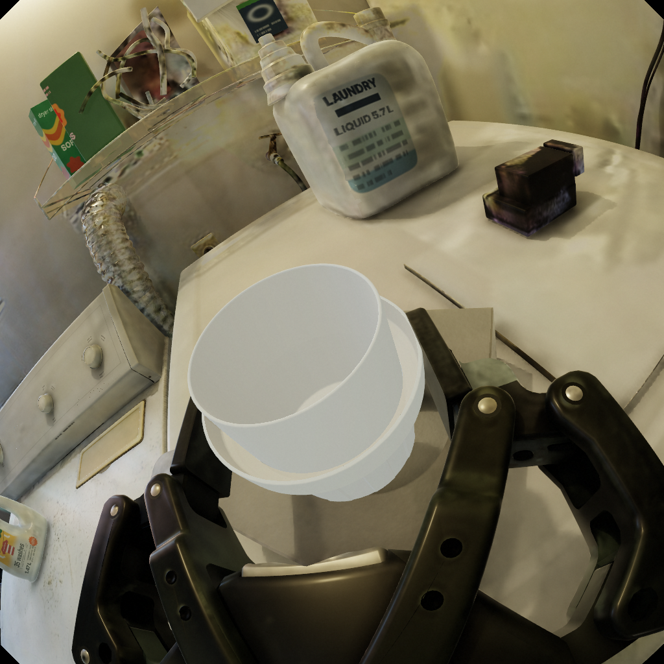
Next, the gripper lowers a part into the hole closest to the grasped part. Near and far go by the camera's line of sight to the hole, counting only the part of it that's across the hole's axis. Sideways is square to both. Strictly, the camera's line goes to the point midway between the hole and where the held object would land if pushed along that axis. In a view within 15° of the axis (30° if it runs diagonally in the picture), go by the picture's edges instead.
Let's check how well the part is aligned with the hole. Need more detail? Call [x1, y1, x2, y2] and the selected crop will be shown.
[230, 280, 550, 600]
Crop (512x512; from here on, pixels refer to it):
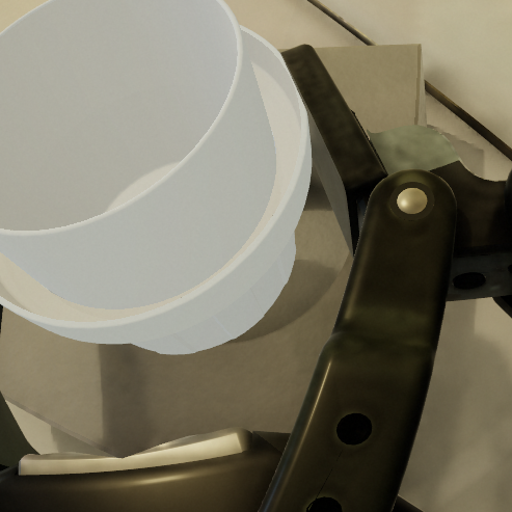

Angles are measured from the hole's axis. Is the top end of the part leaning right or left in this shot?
Right.

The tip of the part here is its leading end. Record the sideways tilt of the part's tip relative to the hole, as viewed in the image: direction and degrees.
Left, 4°

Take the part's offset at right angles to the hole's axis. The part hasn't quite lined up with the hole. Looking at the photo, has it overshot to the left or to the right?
It has overshot to the left.

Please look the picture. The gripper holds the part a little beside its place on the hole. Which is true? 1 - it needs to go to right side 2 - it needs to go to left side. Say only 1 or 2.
1

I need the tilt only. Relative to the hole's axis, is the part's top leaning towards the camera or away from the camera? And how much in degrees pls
4 degrees towards

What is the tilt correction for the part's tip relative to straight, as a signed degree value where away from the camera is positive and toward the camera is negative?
-4°

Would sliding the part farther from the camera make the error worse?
No

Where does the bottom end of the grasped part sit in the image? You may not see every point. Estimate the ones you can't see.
(185, 248)

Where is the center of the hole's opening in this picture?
(230, 223)

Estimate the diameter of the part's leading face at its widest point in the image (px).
220

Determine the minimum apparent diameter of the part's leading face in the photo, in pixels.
189

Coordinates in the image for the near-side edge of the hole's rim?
(308, 309)

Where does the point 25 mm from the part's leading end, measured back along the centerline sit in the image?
(152, 201)

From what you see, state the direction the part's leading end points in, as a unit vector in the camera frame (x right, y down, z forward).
[0.32, 0.67, 0.67]

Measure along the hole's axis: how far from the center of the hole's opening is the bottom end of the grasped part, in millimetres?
5.5 mm

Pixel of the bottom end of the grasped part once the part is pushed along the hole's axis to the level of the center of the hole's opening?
(192, 256)

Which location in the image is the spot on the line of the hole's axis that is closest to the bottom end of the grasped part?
(224, 213)

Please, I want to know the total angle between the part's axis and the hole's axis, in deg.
6
